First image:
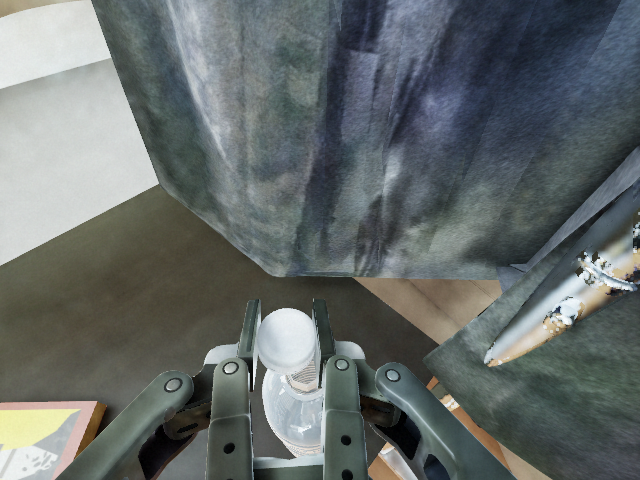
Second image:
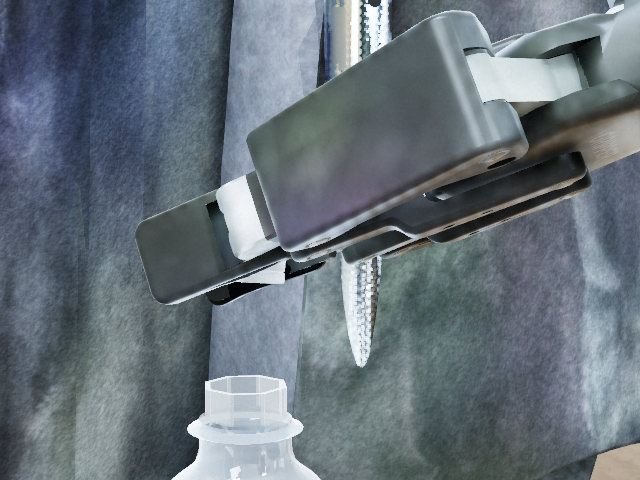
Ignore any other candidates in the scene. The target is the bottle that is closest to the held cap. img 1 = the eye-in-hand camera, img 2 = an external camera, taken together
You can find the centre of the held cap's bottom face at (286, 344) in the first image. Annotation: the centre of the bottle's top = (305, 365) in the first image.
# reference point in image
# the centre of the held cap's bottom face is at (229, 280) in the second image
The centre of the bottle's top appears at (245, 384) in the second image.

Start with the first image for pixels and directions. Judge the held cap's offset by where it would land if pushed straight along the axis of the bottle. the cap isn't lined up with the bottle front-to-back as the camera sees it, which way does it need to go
forward, toward the camera

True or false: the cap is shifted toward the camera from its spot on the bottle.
False

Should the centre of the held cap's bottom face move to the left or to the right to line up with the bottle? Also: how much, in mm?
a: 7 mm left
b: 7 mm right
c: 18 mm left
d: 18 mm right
b

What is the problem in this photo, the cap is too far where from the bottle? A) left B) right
A

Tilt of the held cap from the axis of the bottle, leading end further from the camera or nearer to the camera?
Further

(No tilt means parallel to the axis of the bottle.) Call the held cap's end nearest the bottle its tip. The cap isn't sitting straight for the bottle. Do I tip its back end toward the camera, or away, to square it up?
Away
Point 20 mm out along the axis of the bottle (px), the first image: (302, 352)
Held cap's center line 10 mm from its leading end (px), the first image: (287, 336)
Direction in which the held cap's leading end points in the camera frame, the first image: [-0.11, 0.63, 0.77]
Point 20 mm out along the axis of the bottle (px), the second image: (245, 311)
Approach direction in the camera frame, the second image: [-0.01, 1.00, 0.09]
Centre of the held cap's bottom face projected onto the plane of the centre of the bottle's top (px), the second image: (229, 390)
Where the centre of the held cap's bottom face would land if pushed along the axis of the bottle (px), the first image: (292, 363)

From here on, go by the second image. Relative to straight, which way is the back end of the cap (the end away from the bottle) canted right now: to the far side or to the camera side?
Far side

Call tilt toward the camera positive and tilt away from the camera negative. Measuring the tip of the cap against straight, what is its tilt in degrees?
+7°

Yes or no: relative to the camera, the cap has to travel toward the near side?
No
